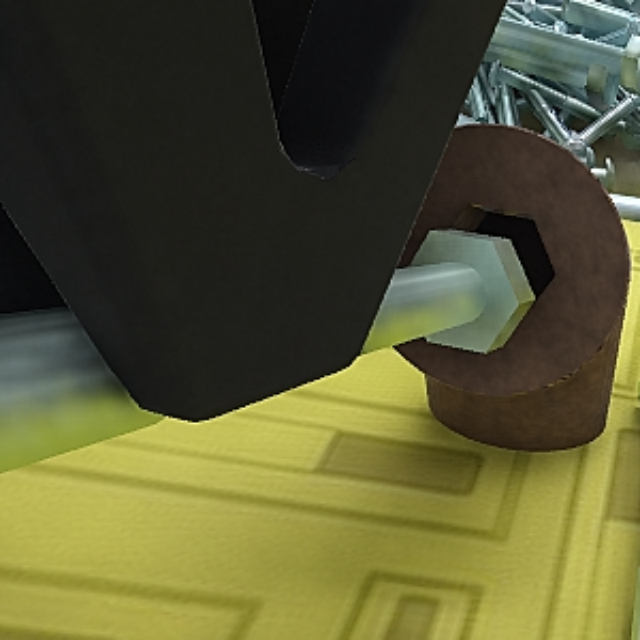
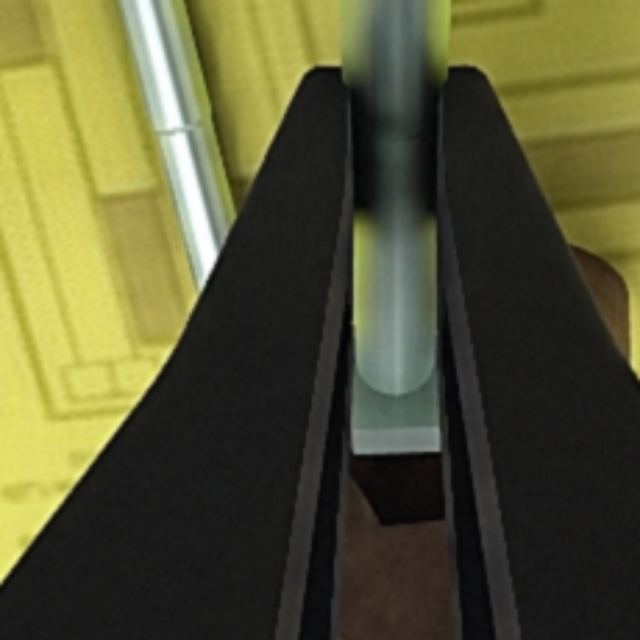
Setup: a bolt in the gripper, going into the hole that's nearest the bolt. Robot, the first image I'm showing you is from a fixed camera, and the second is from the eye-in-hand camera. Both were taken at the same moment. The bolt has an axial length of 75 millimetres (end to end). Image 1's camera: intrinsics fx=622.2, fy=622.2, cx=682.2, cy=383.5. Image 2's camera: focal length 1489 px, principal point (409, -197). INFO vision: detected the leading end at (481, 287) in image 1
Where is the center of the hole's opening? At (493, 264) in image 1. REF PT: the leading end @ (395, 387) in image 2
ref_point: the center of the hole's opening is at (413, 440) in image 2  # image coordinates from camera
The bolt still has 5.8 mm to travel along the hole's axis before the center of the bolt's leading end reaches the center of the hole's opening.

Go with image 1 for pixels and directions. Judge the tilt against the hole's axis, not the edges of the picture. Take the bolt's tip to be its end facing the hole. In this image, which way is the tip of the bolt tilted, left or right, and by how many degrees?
Right, 15 degrees
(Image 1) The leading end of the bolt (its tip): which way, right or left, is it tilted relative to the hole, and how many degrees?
Right, 15°
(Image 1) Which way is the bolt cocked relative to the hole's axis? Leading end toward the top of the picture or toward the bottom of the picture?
up
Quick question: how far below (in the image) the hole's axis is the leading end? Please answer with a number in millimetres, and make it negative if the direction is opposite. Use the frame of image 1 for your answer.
+2.8
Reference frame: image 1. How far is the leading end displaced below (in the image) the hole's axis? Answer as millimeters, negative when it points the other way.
+2.8
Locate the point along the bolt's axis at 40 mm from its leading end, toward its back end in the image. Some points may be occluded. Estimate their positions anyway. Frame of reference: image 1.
(158, 358)
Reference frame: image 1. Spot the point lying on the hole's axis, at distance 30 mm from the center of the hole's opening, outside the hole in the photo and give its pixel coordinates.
(411, 261)
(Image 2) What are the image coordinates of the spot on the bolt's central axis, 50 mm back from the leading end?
(394, 24)
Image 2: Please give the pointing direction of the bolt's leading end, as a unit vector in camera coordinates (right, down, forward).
[0.00, 0.76, 0.65]
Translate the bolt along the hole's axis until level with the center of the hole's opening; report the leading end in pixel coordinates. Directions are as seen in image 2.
(410, 409)
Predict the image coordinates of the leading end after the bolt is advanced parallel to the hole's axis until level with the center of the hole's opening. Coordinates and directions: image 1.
(492, 286)
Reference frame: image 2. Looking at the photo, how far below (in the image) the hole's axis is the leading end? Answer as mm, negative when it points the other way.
-2.9
